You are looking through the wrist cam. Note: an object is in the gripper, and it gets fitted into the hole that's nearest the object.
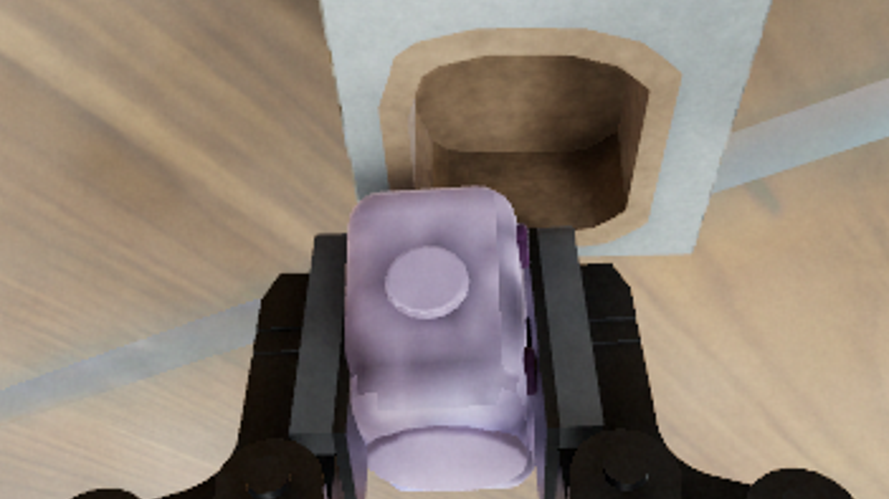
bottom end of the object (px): (442, 242)
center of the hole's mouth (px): (524, 153)
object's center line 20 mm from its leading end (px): (444, 366)
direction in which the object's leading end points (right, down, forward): [-0.01, -0.87, 0.50]
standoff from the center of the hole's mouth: 4 mm
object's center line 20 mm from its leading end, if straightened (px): (443, 368)
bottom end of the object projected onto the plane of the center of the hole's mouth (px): (442, 218)
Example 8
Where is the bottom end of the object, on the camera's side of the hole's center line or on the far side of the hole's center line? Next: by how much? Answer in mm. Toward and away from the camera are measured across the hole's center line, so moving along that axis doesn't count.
15 mm to the far side
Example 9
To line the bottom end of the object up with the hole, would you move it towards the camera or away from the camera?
towards
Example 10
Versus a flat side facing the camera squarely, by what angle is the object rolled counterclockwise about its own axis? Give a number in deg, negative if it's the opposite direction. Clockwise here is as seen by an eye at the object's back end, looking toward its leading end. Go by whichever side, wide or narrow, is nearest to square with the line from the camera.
7.4
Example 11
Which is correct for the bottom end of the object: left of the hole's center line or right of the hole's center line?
left
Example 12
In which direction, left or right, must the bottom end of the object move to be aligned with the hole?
right
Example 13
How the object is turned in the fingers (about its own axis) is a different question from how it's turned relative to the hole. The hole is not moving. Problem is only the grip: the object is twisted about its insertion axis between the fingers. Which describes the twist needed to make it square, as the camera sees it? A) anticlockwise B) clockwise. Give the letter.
B
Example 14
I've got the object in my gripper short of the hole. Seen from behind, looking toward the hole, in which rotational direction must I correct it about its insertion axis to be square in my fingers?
Clockwise
